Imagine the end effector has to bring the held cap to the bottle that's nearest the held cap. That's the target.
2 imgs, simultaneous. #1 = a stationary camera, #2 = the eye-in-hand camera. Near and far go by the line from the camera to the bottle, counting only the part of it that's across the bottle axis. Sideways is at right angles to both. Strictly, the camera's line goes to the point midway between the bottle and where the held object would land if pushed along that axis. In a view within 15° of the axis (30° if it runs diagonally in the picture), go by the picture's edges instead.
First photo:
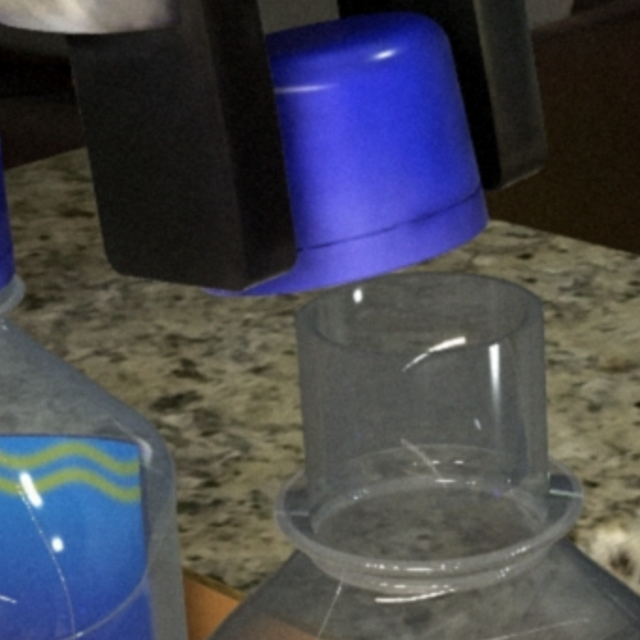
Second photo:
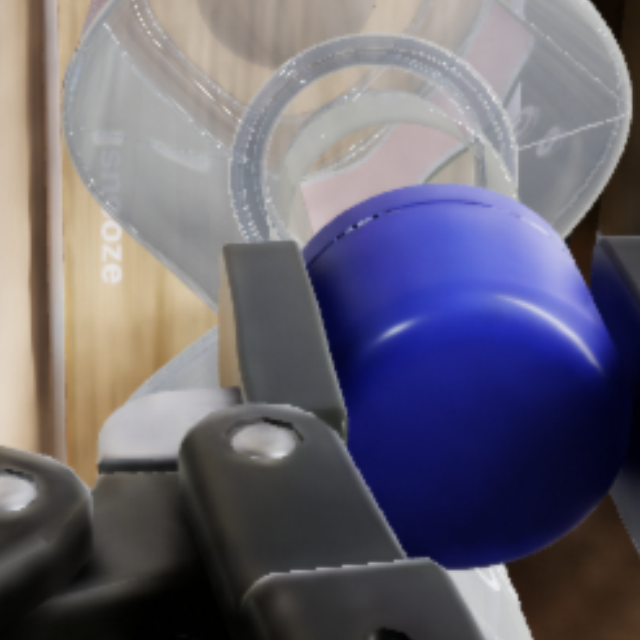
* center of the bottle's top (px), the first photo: (419, 312)
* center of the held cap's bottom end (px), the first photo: (343, 252)
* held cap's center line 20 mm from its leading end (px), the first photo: (300, 61)
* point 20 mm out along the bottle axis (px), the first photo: (409, 122)
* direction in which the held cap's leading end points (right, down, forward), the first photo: [0.21, 0.96, 0.21]
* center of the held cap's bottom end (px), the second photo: (428, 320)
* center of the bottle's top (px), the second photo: (395, 227)
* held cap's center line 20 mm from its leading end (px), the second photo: (466, 434)
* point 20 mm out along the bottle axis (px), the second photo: (423, 289)
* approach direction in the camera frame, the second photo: [0.02, -0.23, 0.97]
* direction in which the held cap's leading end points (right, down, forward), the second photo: [-0.01, -0.41, 0.91]
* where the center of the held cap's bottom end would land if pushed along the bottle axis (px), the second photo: (420, 302)
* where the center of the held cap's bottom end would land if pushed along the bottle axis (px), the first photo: (346, 303)
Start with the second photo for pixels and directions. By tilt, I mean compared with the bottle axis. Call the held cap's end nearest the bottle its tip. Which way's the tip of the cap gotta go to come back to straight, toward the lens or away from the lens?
Away
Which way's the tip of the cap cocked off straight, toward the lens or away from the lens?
Toward
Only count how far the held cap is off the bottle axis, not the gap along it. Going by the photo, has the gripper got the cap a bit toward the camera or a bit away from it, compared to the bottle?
A bit away from the camera, 8.4 mm.
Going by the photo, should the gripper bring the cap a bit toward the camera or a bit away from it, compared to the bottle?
A bit toward the camera, 8.4 mm.
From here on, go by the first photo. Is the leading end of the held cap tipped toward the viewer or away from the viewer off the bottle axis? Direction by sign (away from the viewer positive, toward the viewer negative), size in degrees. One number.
-7
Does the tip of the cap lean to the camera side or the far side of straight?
It leans to the camera side, by 7°.
